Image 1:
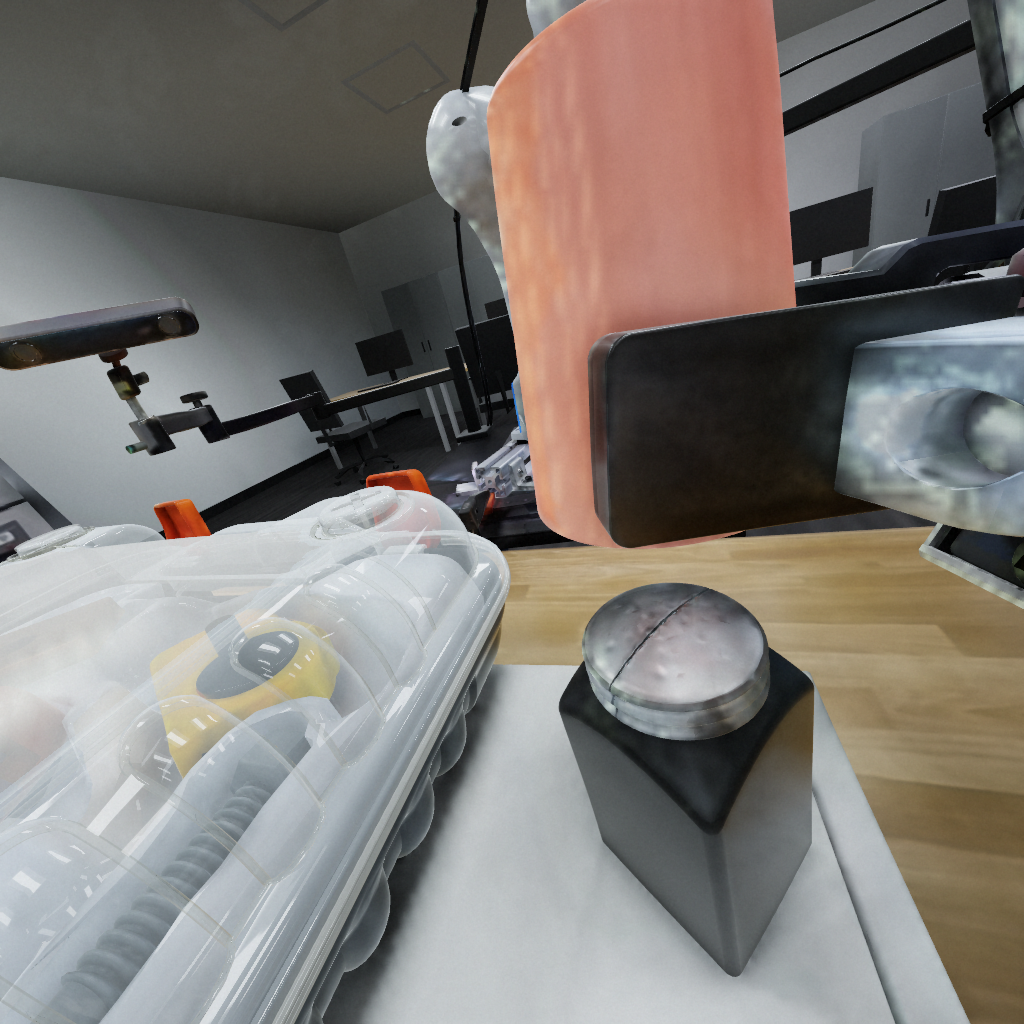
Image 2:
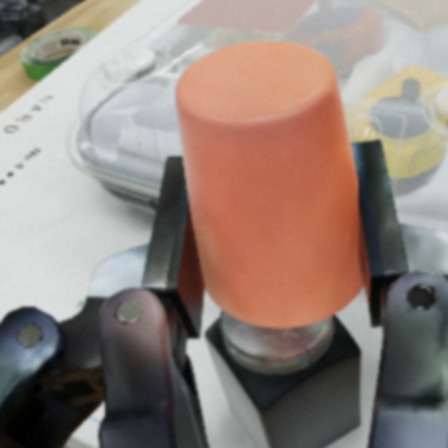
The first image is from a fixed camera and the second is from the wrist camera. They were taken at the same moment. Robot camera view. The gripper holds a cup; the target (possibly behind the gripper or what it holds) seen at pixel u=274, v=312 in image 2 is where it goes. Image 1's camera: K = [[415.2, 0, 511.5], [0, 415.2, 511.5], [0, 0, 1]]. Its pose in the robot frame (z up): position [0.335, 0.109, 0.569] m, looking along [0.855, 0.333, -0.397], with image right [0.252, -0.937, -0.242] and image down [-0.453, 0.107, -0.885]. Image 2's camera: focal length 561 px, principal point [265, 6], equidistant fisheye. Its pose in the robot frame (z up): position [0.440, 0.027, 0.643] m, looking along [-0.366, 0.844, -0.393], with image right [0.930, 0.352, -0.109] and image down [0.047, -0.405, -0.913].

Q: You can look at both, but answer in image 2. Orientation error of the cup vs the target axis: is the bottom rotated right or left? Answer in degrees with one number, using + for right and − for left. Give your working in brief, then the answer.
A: Bottom at [285, 261]
50 mm back along its center line: [254, 84]
If it were straight, that would be at [261, 84]
The difference has a component of 6.1 px left
At about 5.38 px/mm, that's 6.1 / 5.38 = 1.1 mm
Its upper end leans asin(1.1 / 50) = 1° that way, so its bottom points right
Final answer: +1
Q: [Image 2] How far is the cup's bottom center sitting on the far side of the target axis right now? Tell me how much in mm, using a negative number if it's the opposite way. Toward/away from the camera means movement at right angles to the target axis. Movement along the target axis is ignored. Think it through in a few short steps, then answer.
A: Image 2: bottom at [285, 261], target at [274, 312]
Image 1: bottom at [658, 484], target at [672, 620]
Let g be the gap along the axis, d the offset away from image 2's camera, and s the offset to the right in image 2
s ≈ 4.7 mm
In image 2 it looks 11.8 mm out along the axis: 0.59 g + 0.81 d - 0.02 s = 11.8
In image 1 it looks 21.7 mm out along the axis: 0.76 g - 0.29 d + 0.58 s = 21.7
Solving: g = 23.9 mm, d = -2.7 mm
Final answer: -2.7
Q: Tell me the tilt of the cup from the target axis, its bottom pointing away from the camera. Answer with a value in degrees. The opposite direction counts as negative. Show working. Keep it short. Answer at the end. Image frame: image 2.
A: Bottom at [285, 261]
50 mm back along its center line: [254, 84]
If it were straight, that would be at [261, 84]
The difference has a component of 1.2 px away from the camera
At about 2.76 px/mm, that's 1.2 / 2.76 = 0.4 mm
Its upper end leans asin(0.4 / 50) = 0° that way
Final answer: 0
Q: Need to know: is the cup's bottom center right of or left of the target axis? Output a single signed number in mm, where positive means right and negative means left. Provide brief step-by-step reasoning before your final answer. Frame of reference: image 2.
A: Bottom at [285, 261], target at [274, 312]
Gap along the axis ≈ 23.9 mm
Pushed straight on, it lands at [292, 317]
Its miss has a component of 17.8 px right
Scale that way ≈ 3.76 px/mm
Offset = 17.8 / 3.76 = 4.7 mm
Final answer: +4.7
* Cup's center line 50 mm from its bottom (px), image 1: [615, 88]
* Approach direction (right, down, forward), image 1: [0.24, 0.89, 0.40]
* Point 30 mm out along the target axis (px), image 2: [261, 239]
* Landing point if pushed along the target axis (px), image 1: [671, 600]
